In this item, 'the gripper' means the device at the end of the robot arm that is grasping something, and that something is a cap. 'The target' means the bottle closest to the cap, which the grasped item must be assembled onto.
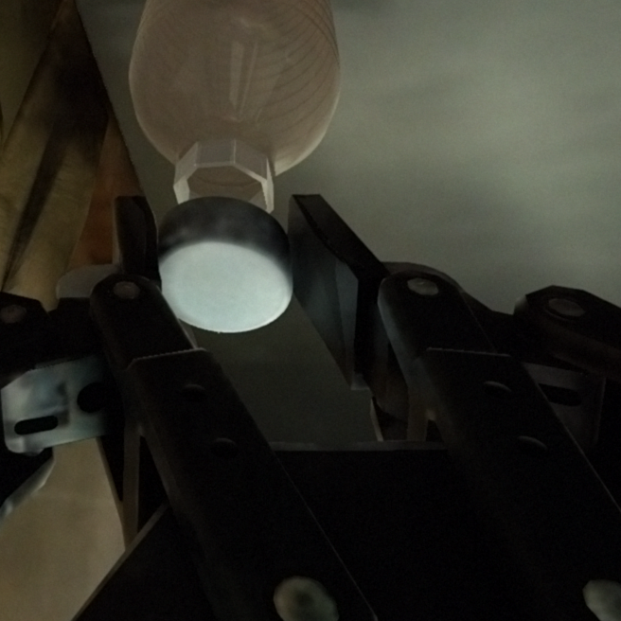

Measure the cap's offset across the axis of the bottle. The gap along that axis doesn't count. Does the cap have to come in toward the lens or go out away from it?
out
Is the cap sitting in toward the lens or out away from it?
in
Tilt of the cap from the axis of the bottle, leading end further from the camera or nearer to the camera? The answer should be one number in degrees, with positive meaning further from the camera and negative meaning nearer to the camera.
0
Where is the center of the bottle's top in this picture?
(222, 198)
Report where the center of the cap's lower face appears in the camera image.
(220, 244)
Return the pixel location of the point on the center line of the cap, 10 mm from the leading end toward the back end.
(219, 278)
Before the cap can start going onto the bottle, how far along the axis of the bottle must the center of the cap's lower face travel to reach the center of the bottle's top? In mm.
17.6 mm
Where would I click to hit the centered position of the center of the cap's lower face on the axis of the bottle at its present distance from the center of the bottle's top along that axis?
(220, 250)
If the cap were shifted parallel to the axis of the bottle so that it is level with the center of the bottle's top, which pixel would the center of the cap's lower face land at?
(222, 192)
